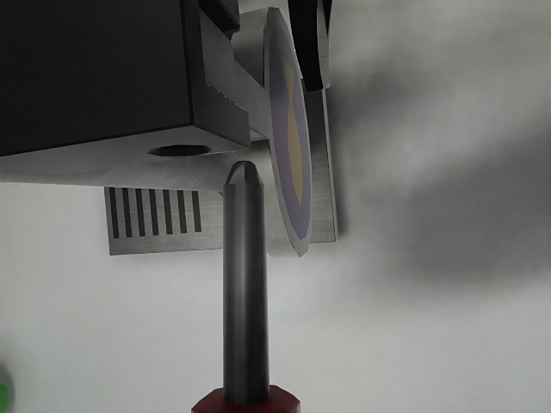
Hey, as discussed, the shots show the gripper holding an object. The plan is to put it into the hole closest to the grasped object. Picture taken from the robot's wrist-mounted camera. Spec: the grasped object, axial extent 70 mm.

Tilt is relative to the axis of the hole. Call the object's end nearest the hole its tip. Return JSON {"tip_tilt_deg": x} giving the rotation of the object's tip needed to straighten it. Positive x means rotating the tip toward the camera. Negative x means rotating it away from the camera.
{"tip_tilt_deg": 9.2}
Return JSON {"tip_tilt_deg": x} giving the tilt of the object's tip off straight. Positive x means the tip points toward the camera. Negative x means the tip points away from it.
{"tip_tilt_deg": -9.2}
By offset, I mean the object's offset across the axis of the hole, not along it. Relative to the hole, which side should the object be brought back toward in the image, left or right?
Left
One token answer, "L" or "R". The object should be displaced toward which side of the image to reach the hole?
L
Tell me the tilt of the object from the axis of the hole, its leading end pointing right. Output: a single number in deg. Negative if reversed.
5.1
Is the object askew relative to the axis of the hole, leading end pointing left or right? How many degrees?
Right, 5.1 degrees
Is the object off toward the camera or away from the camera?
away from the camera
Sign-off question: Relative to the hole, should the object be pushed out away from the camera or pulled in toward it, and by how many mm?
In toward the camera, 1 mm
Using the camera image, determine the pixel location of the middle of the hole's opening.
(181, 148)
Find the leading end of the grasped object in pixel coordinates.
(244, 162)
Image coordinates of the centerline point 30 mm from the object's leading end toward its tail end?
(246, 367)
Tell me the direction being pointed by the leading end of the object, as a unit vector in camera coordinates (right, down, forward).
[-0.03, -0.98, 0.17]
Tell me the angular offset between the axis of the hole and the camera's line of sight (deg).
79.6 degrees
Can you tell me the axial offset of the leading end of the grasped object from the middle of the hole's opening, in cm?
0.3 cm
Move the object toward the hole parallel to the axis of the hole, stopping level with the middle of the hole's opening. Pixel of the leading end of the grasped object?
(242, 146)
